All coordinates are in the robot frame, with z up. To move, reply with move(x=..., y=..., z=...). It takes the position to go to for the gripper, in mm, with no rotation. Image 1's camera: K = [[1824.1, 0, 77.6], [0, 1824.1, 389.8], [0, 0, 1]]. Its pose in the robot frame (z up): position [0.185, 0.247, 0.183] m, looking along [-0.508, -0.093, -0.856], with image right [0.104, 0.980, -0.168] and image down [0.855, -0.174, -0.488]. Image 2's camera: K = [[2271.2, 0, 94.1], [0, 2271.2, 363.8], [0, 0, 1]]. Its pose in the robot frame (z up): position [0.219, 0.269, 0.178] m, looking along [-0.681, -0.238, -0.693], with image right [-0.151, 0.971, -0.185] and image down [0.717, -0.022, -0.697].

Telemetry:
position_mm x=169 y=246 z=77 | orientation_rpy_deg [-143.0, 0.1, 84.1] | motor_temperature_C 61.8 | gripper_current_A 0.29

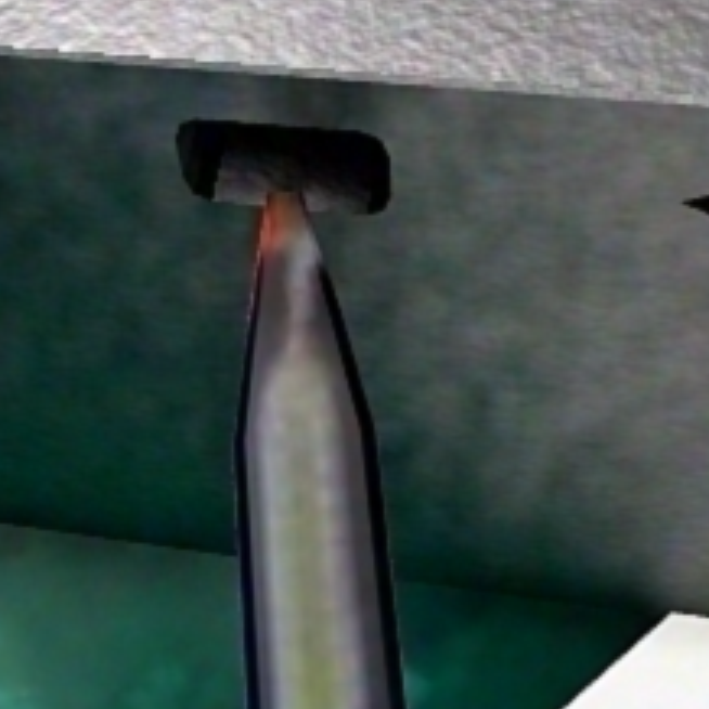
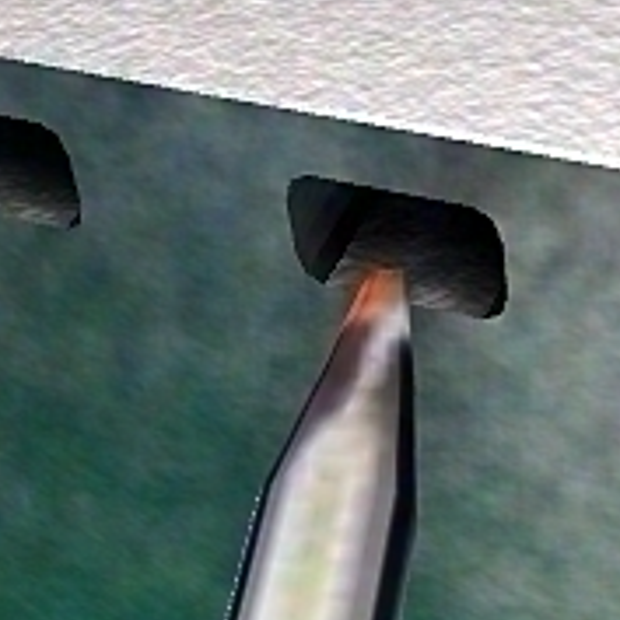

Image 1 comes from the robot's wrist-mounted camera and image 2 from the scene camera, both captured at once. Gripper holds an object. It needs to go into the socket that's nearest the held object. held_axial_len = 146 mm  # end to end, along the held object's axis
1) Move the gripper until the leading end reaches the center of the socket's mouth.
move(x=167, y=246, z=77)

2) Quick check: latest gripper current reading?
0.29 A
